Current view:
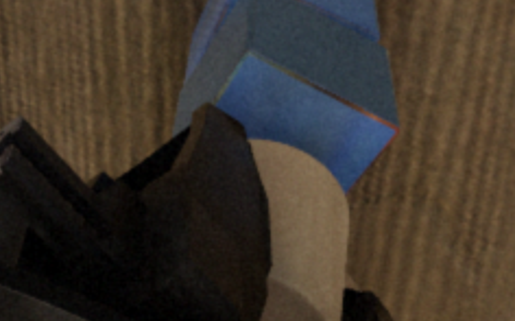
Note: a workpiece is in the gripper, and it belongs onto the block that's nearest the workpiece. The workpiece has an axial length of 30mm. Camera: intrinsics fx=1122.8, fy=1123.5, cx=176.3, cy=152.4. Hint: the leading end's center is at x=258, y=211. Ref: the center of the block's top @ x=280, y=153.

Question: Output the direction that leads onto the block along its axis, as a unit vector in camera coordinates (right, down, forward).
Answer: [0.09, -0.53, 0.84]

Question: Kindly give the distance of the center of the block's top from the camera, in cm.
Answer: 19.2 cm

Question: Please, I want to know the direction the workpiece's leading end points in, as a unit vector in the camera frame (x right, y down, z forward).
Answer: [0.17, -0.58, 0.79]

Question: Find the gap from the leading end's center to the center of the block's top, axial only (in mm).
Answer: 12.8 mm

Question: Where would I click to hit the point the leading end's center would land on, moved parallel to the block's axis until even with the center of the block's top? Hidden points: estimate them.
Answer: x=260, y=168

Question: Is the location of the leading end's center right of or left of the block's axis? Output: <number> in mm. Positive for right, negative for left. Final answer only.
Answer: -3.3

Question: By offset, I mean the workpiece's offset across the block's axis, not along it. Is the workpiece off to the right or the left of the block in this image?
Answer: The left

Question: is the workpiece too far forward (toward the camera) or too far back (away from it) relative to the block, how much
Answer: too far back, 3.2 mm

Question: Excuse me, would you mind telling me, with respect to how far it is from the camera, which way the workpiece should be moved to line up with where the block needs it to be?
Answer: Nearer the camera

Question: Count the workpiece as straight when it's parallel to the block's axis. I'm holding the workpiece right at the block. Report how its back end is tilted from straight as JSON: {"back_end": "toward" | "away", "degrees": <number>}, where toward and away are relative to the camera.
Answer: {"back_end": "away", "degrees": 4}

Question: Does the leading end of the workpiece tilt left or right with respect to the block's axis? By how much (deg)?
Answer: right, 5 deg

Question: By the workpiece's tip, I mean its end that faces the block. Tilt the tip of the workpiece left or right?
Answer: Left
